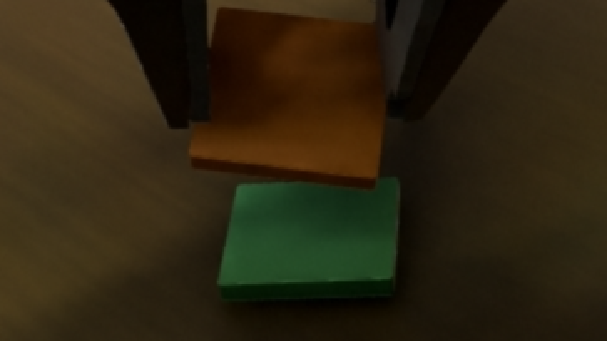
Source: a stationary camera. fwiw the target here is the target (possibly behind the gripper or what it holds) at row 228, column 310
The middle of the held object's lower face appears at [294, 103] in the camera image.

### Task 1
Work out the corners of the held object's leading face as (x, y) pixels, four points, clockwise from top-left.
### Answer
[218, 20], [395, 40], [375, 191], [189, 169]
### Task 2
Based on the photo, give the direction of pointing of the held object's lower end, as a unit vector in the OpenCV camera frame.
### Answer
[0.01, 0.46, 0.89]
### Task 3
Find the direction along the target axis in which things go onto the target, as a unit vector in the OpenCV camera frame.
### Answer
[0.13, 0.78, 0.62]
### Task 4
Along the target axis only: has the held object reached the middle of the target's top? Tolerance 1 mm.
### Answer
no
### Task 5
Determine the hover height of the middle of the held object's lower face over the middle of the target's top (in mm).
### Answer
23.1 mm
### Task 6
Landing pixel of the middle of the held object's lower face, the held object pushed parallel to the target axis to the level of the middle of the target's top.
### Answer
[311, 240]
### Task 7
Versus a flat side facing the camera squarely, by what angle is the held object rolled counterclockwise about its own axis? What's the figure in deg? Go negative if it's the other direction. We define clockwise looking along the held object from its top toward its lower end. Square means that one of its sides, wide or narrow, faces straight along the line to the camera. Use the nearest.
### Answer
-6
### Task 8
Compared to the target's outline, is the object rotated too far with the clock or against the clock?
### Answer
with
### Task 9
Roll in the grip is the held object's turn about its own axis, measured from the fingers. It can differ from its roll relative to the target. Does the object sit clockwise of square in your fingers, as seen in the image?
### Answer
Yes
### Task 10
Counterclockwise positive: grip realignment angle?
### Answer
+12°
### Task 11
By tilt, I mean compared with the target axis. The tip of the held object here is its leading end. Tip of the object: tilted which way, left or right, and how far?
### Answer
5° to the left
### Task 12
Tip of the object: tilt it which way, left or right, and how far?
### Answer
5° to the right
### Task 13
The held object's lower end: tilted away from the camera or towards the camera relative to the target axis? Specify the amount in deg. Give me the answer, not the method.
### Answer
away, 25°
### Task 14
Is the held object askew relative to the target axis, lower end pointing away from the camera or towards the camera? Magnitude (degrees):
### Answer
away, 25°
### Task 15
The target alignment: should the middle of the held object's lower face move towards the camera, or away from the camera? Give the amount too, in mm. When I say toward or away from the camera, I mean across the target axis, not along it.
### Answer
away, 3.0 mm
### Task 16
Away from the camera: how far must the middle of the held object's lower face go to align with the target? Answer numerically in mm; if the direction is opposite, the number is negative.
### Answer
3.0
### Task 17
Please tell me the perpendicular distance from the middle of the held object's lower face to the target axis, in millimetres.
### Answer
3.0 mm
